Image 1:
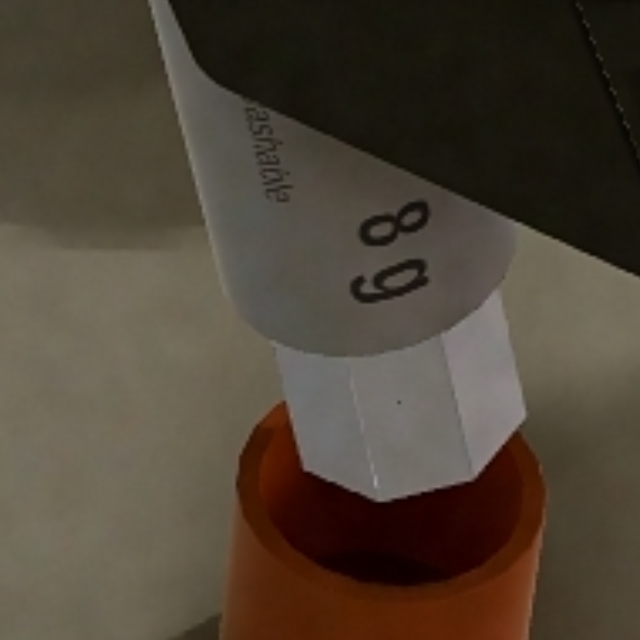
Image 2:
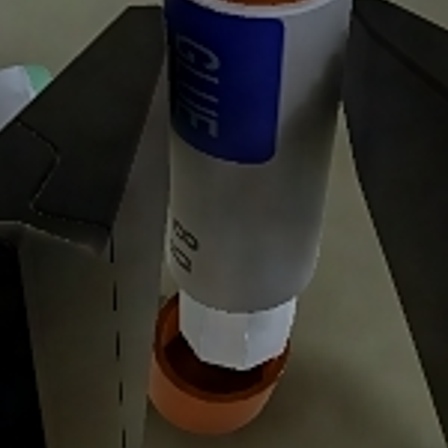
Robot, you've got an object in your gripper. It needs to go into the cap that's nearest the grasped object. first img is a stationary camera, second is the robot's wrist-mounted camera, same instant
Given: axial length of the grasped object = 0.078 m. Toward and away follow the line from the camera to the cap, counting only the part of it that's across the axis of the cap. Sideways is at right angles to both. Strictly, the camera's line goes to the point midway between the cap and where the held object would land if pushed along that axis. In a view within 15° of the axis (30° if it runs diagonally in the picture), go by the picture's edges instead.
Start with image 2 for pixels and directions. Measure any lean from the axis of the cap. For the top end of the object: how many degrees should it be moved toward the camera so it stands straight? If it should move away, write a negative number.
+11°

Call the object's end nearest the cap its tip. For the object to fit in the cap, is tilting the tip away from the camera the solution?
Yes

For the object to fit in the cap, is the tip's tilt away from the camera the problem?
No

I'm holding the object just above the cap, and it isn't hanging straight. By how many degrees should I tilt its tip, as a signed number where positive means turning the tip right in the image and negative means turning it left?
-9°

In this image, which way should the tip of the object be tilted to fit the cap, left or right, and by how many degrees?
Left, 9 degrees

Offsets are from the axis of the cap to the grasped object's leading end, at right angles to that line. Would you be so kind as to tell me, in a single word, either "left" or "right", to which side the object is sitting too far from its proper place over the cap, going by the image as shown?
right

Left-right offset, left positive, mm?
-1 mm
